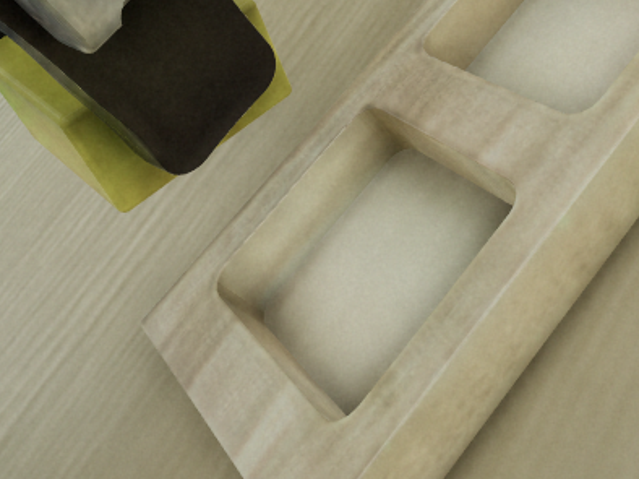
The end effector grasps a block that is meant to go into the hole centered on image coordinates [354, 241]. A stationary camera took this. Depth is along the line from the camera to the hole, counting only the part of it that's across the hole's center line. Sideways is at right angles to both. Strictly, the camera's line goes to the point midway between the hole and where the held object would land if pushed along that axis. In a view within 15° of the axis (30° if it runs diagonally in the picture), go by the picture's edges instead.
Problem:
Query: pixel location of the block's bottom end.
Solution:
(163, 117)

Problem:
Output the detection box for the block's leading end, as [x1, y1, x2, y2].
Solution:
[34, 39, 297, 218]

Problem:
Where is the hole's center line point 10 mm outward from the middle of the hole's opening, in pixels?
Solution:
(312, 205)

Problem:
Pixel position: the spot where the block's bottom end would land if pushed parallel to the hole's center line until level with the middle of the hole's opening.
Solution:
(239, 180)

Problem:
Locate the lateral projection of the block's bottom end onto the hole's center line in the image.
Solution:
(274, 172)

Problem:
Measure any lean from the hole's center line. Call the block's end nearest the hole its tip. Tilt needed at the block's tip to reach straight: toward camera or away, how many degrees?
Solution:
Toward, 6°

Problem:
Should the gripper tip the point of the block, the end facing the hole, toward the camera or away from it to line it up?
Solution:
Toward the camera

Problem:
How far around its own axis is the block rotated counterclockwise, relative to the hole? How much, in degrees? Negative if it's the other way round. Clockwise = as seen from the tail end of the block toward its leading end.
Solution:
6

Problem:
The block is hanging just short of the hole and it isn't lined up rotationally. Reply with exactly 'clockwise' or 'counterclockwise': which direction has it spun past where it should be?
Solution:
counterclockwise

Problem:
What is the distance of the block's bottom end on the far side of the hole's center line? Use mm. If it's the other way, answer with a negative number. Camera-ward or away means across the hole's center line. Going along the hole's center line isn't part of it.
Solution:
33

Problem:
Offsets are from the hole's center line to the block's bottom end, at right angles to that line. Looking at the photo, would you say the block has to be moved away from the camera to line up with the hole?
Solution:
No

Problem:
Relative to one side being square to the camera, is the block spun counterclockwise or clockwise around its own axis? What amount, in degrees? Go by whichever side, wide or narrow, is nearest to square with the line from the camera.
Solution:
counterclockwise, 15°

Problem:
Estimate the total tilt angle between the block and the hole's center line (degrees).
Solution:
19°
